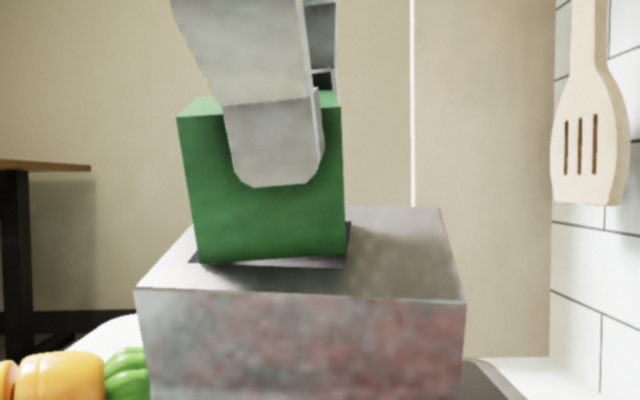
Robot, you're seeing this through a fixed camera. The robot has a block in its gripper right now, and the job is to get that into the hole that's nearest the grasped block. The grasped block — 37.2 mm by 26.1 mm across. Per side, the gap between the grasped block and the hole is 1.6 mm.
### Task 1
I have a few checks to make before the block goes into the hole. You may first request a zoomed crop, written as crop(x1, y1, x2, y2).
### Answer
crop(160, 60, 430, 330)
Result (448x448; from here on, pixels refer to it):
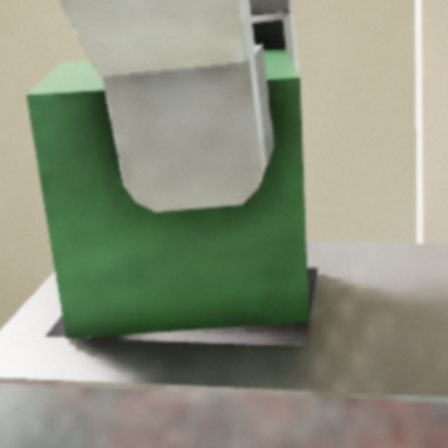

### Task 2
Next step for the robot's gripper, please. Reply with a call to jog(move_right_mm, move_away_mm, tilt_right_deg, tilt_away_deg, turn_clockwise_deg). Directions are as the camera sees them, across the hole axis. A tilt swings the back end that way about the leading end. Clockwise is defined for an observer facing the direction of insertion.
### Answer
jog(0.2, -0.2, 2, 1, 10)

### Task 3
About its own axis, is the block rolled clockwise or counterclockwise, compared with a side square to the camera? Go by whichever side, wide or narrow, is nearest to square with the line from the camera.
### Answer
Clockwise

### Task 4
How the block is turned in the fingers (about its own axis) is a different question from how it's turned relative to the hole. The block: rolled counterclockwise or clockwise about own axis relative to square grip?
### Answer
Counterclockwise

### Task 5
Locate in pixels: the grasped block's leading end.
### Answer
(190, 293)

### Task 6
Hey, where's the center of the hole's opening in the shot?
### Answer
(192, 299)

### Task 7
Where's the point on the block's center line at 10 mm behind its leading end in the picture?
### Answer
(185, 238)

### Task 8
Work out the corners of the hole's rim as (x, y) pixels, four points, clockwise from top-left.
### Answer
(103, 262), (318, 267), (305, 346), (44, 336)

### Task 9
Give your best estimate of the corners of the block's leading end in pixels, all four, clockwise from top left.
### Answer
(91, 269), (294, 255), (309, 321), (65, 339)

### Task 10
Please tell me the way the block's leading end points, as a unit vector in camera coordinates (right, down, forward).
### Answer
[0.05, 0.93, 0.37]

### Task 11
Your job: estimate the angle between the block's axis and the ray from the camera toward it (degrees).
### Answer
65°

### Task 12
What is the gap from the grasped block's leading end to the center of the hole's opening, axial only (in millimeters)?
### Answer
1 mm

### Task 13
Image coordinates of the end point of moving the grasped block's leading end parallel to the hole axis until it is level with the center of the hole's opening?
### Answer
(191, 299)

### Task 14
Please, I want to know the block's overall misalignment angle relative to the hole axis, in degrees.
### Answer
2°
